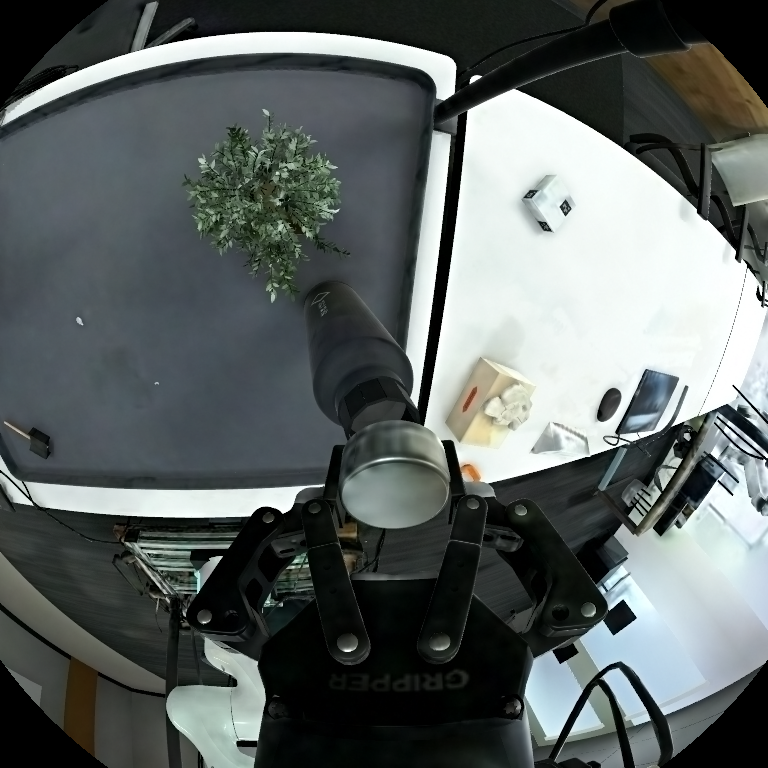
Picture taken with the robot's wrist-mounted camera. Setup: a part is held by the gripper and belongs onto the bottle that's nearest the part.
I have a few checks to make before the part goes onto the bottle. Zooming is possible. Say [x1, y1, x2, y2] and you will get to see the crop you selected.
[290, 320, 500, 530]
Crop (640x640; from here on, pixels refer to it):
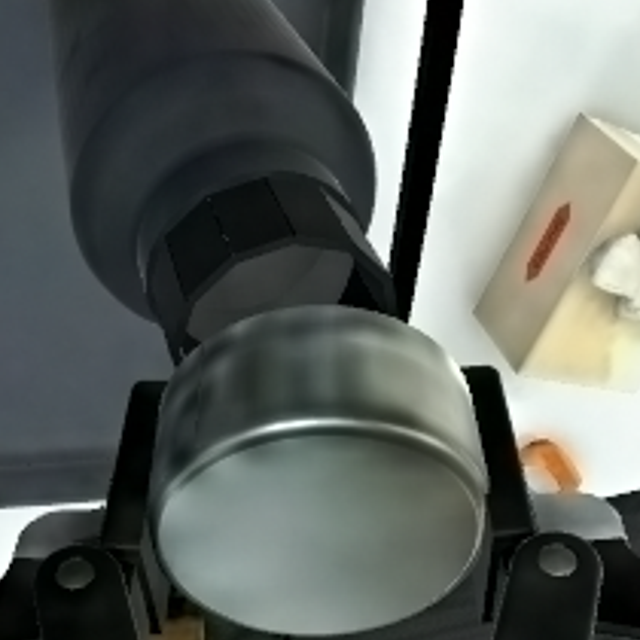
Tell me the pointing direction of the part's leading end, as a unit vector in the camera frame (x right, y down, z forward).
[-0.01, -0.51, 0.86]
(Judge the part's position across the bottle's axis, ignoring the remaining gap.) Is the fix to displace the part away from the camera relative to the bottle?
Yes
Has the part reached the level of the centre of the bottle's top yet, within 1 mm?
no
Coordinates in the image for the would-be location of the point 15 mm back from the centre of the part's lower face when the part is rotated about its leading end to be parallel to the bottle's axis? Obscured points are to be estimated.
(344, 494)
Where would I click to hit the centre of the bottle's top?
(287, 339)
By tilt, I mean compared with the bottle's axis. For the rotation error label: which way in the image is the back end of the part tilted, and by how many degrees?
Left, 14.2°
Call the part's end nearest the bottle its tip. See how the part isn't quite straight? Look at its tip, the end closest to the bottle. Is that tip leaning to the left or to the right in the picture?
Right
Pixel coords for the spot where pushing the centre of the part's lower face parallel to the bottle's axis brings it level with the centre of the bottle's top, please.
(271, 326)
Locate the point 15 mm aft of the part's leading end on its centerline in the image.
(319, 498)
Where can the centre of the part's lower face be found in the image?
(316, 429)
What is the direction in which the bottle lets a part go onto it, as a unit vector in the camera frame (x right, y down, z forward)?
[-0.26, -0.47, 0.84]
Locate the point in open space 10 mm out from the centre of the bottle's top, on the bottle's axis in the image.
(302, 372)
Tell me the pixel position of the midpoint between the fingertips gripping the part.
(317, 407)
